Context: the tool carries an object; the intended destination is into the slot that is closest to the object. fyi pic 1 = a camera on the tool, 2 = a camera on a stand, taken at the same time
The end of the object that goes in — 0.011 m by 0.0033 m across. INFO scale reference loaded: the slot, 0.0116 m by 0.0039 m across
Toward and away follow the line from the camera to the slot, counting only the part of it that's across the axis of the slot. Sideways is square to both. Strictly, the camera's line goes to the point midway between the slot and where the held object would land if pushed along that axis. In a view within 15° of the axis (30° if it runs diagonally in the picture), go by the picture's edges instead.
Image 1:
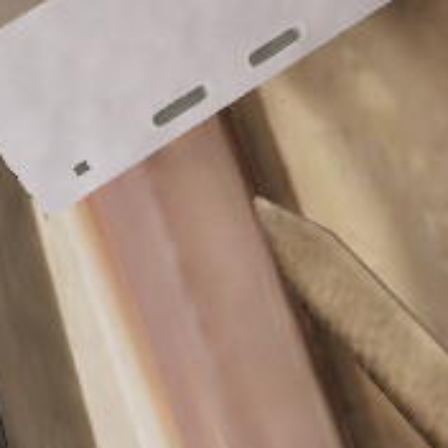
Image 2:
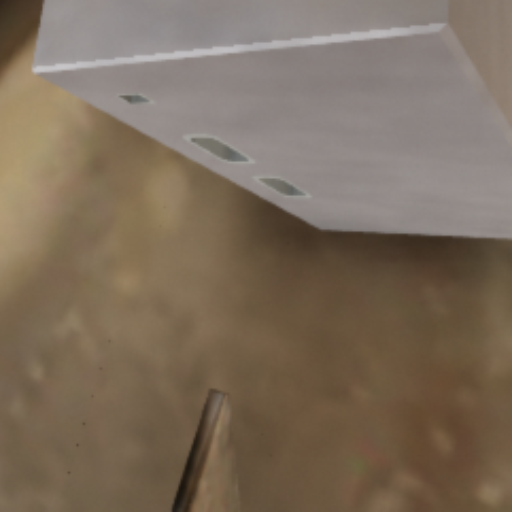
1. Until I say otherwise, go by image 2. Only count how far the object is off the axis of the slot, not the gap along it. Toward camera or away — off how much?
2.9 mm toward the camera.
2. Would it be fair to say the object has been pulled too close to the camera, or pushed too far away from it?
pulled
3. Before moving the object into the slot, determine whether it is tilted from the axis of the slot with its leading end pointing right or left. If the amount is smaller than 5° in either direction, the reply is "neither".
neither
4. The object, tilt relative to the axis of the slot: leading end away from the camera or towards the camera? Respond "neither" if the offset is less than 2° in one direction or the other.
towards
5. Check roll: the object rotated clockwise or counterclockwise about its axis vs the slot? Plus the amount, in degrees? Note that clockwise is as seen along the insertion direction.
11° counterclockwise
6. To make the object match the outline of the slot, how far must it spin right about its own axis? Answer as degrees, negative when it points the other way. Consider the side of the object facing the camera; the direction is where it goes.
11
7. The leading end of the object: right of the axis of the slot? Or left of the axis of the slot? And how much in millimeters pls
3.0 mm right
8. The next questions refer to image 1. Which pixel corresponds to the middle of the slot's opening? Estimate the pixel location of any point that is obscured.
(180, 106)
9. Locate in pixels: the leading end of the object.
(257, 200)
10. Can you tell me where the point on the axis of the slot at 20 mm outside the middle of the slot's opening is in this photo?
(237, 173)
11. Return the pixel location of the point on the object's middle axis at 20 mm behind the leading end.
(333, 282)
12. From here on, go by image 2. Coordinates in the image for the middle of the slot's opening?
(220, 150)
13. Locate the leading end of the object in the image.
(219, 391)
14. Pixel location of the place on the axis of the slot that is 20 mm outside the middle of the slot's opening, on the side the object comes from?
(203, 304)
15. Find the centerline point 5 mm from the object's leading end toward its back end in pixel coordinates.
(214, 435)
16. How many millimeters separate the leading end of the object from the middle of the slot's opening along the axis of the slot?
29.8 mm
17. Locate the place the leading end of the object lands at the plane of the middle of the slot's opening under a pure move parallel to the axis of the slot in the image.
(244, 146)
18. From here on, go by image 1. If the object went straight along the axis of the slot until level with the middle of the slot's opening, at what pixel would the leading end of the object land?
(168, 95)
